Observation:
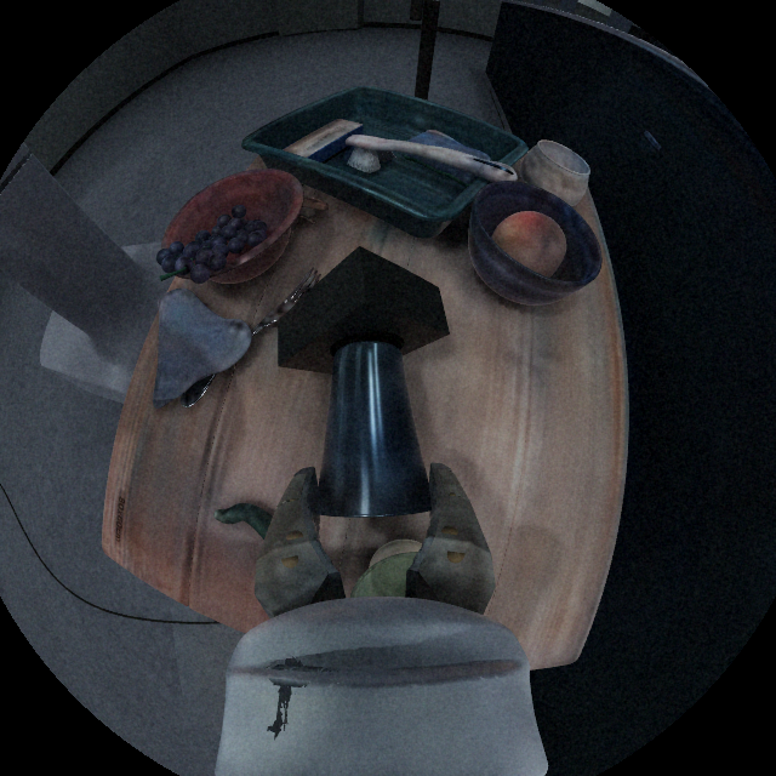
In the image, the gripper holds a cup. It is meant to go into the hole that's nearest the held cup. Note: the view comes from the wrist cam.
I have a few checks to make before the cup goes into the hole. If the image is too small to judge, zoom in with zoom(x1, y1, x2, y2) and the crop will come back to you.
zoom(200, 250, 530, 580)
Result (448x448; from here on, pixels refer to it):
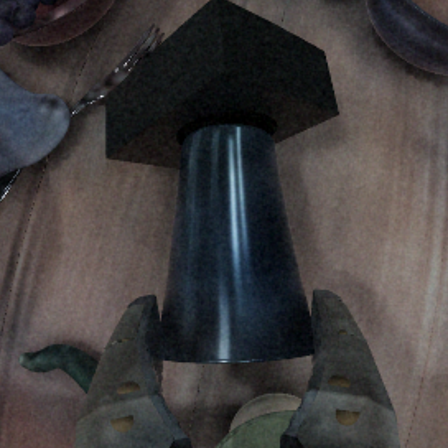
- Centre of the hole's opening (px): (227, 133)
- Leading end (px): (228, 142)
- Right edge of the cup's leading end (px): (273, 141)
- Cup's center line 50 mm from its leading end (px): (230, 237)
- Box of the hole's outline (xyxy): [176, 110, 277, 152]
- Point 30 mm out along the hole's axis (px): (233, 188)
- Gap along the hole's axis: 5 mm
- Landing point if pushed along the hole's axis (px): (227, 133)
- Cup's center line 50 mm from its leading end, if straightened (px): (240, 237)

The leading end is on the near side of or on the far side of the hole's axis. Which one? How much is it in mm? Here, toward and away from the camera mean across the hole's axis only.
Unclear from this view: somewhere between 5 mm to the near side and 5 mm to the far side. I'd look again from closer, or from another side.

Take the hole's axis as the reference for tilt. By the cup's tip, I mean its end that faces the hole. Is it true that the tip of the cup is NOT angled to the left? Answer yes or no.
yes

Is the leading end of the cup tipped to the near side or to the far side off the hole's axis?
Far side

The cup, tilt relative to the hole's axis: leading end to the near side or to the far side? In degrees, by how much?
Far side, 3.8°
